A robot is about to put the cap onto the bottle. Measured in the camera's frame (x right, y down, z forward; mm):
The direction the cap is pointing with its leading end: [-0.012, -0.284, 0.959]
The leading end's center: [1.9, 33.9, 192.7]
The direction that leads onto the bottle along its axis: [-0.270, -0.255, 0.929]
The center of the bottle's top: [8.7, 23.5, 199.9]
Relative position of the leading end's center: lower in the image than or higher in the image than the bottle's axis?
Lower
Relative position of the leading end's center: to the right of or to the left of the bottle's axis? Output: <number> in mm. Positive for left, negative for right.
+9
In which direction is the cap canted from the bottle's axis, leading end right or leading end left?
Right
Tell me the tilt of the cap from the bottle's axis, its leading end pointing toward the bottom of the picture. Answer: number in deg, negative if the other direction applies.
-1
